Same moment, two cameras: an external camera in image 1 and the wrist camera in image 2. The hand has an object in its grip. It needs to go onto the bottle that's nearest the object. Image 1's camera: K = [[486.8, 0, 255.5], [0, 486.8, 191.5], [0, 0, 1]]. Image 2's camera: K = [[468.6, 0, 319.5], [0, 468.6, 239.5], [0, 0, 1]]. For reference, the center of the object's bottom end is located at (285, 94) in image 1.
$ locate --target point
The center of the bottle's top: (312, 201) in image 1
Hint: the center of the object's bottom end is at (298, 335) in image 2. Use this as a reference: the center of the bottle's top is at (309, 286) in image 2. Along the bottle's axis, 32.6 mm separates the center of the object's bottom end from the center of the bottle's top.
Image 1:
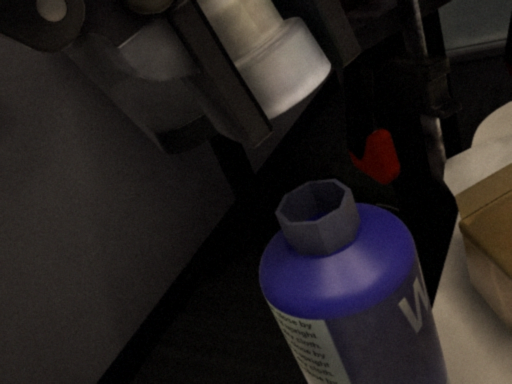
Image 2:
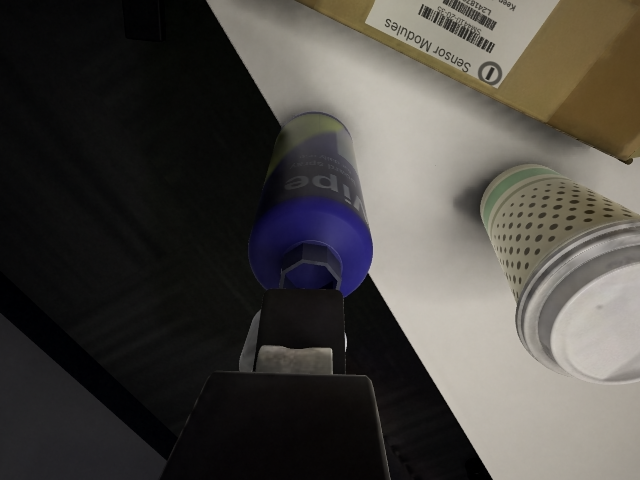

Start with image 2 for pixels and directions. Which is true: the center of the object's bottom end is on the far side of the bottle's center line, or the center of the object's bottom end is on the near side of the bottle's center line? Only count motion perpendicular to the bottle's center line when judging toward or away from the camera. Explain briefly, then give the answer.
Image 2: leading end at (298, 335), bottle at (309, 286)
Image 1: leading end at (285, 94), bottle at (312, 201)
Let g be the gap along the axis, d the offset away from image 2's camera, and s the offset to the right in image 2
s ≈ -2.9 mm
In image 2 it looks 14.6 mm out along the axis: 0.57 g + 0.82 d + 0.01 s = 14.6
In image 1 it looks 30.0 mm out along the axis: 0.84 g - 0.22 d - 0.49 s = 30.0
Solving: g = 32.7 mm, d = -4.9 mm
Final answer: Near side
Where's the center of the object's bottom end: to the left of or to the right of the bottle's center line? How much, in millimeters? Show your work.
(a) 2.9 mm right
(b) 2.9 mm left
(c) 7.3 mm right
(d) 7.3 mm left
Leading end at (298, 335), bottle at (309, 286)
Gap along the axis ≈ 32.6 mm
Pushed straight on, it lands at (302, 274)
Its miss has a component of 8.1 px left
Scale that way ≈ 2.77 px/mm
Offset = 8.1 / 2.77 = 2.9 mm
Final answer: b
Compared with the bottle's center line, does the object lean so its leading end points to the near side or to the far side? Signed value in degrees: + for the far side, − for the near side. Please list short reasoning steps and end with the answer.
Leading end at (298, 335)
10 mm back along its center line: (291, 362)
If it were straight, that would be at (297, 358)
The difference has a component of 4.6 px to the far side
At about 2.67 px/mm, that's 4.6 / 2.67 = 1.7 mm
Its rear end leans asin(1.7 / 10) = 10° that way, so its leading end points to the near side
Final answer: -10
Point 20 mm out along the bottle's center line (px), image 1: (291, 144)
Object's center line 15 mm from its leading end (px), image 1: (254, 47)
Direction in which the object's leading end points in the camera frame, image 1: [0.56, 0.74, 0.38]
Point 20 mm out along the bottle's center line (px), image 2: (308, 321)
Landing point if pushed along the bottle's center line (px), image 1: (319, 189)
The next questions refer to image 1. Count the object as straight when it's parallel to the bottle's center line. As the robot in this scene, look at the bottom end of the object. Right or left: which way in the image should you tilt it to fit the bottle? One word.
left
